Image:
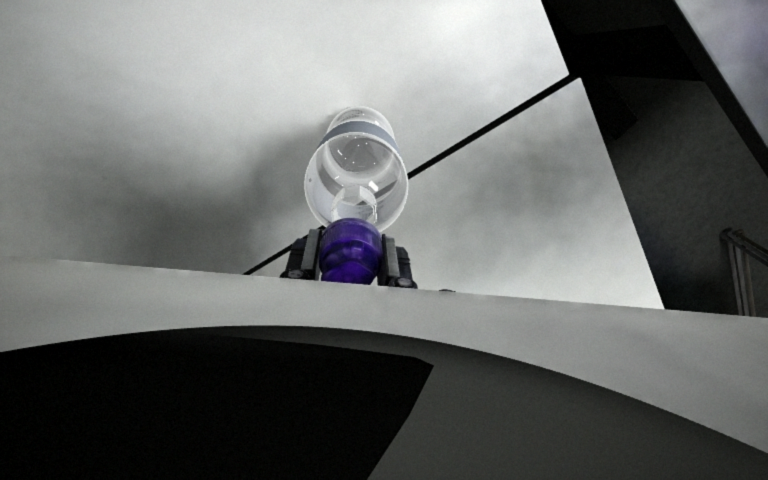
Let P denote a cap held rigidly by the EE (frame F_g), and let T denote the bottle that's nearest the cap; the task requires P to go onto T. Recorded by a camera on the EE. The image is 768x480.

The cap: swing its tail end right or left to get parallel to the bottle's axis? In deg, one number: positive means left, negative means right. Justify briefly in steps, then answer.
Leading end at [351, 243]
20 mm back along its center line: [349, 269]
If it were straight, that would be at [349, 262]
The difference has a component of 0.7 px right
At about 2.14 px/mm, that's 0.7 / 2.14 = 0.3 mm
Its tail end leans asin(0.3 / 20) = 1° that way, so its leading end points left
=> 1
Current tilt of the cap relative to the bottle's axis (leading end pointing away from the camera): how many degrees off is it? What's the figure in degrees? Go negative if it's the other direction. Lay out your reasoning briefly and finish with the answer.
If it were straight, the cap would be seen about 26° from end-on
It's seen about 37° from end-on
Its tail end leans 37 - 26 = 11° farther from the camera, so its leading end points closer to the camera
=> -11
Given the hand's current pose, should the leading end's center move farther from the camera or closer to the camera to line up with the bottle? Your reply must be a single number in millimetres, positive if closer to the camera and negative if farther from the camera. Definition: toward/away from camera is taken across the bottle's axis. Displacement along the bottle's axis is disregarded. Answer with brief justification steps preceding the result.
Leading end at [351, 243], bottle at [353, 217]
Gap along the axis ≈ 25.2 mm
Pushed straight on, it lands at [353, 224]
Its miss has a component of 7.2 px farther from the camera
Scale that way ≈ 1.63 px/mm
Offset = 7.2 / 1.63 = 4.4 mm
=> 4.4
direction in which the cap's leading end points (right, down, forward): [-0.03, -0.60, 0.80]
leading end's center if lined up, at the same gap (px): [351, 235]
